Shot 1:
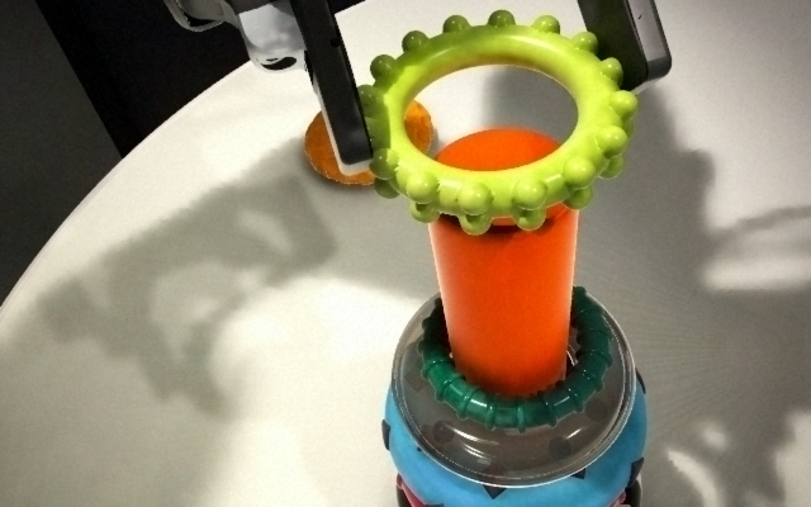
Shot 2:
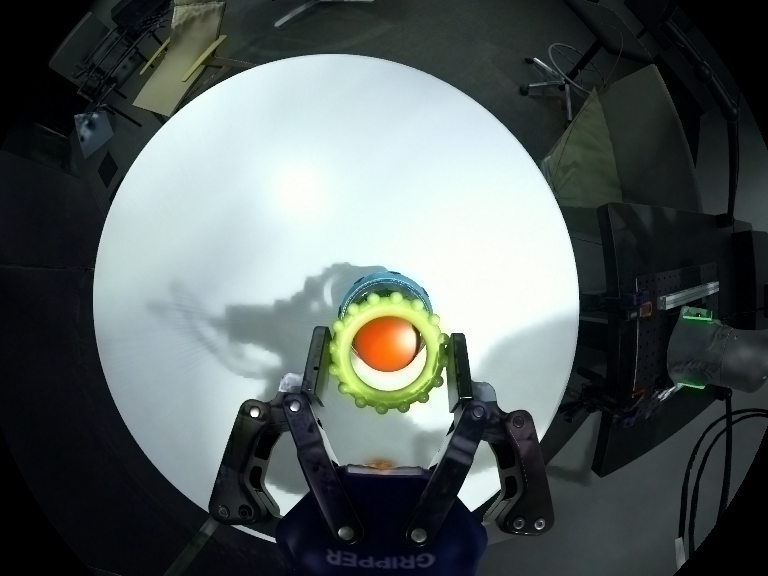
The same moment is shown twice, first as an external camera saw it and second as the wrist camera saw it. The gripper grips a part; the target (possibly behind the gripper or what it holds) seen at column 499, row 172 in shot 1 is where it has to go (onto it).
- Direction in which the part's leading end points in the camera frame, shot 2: [0.00, 0.08, 1.00]
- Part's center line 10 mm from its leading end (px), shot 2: (388, 355)
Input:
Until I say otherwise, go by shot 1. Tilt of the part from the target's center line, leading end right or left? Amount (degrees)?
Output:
Left, 1 degree
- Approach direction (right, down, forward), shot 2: [0.00, 0.00, 1.00]
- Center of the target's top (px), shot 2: (388, 341)
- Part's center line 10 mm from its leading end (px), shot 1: (489, 105)
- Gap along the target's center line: 8.4 mm
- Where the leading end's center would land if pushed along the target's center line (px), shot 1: (491, 161)
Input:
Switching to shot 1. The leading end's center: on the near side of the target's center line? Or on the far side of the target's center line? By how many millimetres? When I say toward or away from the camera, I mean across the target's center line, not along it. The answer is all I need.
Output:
Far side, 4.5 mm
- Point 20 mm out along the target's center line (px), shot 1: (496, 108)
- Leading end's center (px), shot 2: (388, 352)
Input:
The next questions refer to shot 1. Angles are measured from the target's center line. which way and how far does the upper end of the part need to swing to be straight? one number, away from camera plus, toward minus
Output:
+4°
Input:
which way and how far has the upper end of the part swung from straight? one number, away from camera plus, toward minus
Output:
-4°
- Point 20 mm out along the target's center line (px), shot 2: (388, 348)
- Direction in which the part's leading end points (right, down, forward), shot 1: [0.11, 0.60, 0.79]
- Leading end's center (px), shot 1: (490, 135)
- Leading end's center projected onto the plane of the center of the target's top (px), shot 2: (388, 349)
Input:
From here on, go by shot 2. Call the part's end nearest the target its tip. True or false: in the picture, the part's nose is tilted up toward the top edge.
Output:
False
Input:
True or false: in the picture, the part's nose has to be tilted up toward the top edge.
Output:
True
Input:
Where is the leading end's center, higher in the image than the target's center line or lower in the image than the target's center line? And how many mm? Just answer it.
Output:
Lower, 4.8 mm
